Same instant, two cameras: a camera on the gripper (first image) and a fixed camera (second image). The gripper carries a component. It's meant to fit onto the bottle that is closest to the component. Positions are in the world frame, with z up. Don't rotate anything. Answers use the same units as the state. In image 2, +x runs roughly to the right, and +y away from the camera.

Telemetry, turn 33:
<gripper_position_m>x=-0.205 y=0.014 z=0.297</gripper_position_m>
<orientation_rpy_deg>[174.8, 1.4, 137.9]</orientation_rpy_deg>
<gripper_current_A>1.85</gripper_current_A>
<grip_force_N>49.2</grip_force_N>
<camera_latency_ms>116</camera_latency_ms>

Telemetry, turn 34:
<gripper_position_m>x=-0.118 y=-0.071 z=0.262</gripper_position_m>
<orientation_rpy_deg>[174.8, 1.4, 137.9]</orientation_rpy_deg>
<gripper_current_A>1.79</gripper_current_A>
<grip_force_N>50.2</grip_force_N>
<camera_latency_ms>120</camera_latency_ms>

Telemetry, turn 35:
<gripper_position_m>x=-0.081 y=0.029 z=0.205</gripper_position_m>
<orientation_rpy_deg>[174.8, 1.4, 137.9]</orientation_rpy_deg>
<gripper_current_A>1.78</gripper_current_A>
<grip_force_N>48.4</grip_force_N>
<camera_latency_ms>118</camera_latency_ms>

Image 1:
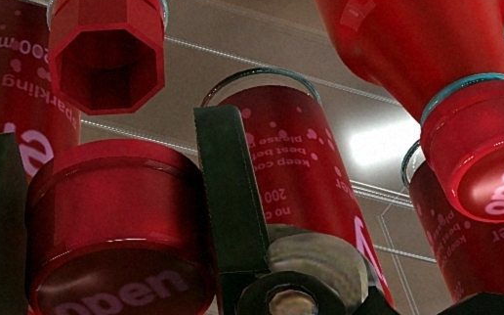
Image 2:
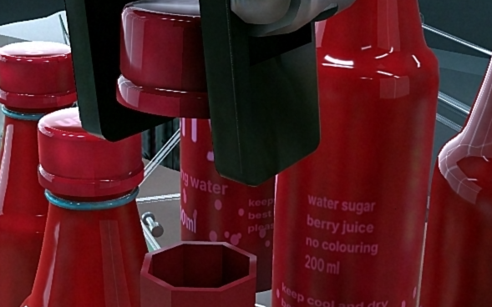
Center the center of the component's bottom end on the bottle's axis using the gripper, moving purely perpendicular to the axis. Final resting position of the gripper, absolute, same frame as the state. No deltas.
x=-0.080 y=0.027 z=0.205
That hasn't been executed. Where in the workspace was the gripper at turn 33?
x=-0.205 y=0.014 z=0.297
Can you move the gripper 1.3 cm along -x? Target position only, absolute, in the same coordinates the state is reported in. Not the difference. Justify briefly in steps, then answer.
Now at x=-0.081 y=0.029 z=0.205
Move by x=-0.013 y=0.000 z=0.000
x: -0.081 - 0.013 = -0.094
y: 0.029 + 0.000 = 0.029
z: 0.205 + 0.000 = 0.205
Answer: x=-0.094 y=0.029 z=0.205
